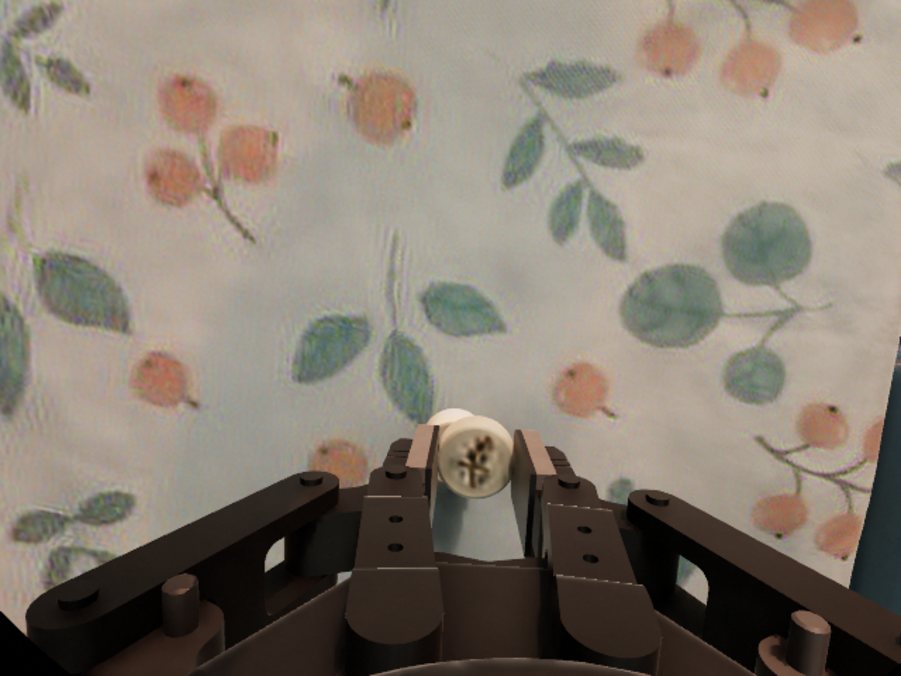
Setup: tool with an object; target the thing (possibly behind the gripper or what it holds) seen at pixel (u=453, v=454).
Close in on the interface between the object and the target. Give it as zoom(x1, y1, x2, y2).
zoom(360, 320, 560, 520)
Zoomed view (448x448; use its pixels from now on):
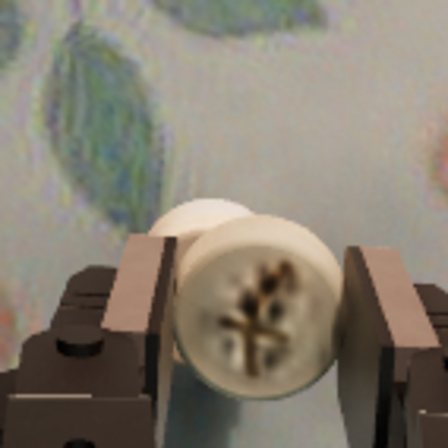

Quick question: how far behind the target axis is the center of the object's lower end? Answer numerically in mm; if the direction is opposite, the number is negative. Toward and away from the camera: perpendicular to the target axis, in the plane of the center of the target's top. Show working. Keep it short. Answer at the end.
Leading end at (258, 293), target at (209, 302)
Gap along the axis ≈ 14.3 mm
Pushed straight on, it lands at (259, 262)
Its miss has a component of 43.5 px toward the viewer
Scale that way ≈ 6.27 px/mm
Offset = 43.5 / 6.27 = 6.9 mm
Final answer: -6.9

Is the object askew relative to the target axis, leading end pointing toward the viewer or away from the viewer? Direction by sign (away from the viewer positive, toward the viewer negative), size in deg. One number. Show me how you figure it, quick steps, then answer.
If it were straight, the object would be seen about 19° from end-on
It's seen about 22° from end-on
Its tail end leans 22 - 19 = 3° away from the viewer, so its leading end points toward the viewer
Final answer: -3

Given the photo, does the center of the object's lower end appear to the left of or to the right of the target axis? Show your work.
Leading end at (258, 293), target at (209, 302)
Gap along the axis ≈ 14.3 mm
Pushed straight on, it lands at (259, 262)
Its miss has a component of 46.2 px to the right
Scale that way ≈ 6.49 px/mm
Offset = 46.2 / 6.49 = 7.1 mm
Final answer: Right

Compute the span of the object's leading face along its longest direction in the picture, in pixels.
169

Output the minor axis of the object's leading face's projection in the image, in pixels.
159

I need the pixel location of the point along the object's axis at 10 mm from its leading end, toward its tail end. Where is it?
(259, 321)

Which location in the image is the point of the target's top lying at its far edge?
(203, 375)

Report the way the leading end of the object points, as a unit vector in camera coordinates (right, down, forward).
[0.04, -0.17, 0.98]

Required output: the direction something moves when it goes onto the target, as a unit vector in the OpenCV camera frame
[0.05, -0.12, 0.99]

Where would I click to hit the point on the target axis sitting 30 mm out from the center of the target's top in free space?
(198, 380)

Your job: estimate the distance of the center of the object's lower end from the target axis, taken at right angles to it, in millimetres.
9.9
